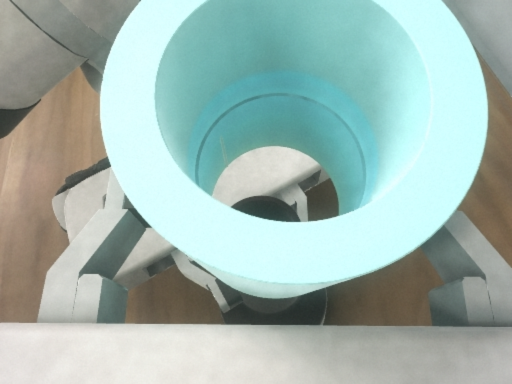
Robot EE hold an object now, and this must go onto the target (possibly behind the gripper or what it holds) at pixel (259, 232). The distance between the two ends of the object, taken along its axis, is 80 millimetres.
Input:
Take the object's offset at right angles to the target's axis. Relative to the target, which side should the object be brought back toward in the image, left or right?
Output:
Left

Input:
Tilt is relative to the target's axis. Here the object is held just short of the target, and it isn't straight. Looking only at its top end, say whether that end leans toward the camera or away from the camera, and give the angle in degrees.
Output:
Toward the camera, 16°

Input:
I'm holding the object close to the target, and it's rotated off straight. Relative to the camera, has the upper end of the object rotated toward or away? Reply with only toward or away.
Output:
toward

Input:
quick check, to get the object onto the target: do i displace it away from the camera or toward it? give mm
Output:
away from the camera, 21 mm

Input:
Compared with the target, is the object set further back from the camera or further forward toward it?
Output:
Further forward

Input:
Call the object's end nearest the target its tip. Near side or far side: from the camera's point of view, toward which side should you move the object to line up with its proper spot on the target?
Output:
Far side

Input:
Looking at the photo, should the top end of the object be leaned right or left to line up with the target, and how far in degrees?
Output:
Left, 3°

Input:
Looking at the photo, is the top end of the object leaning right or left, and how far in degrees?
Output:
Right, 3°

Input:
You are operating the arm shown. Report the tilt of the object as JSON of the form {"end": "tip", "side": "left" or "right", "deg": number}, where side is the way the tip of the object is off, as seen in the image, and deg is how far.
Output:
{"end": "tip", "side": "left", "deg": 3}
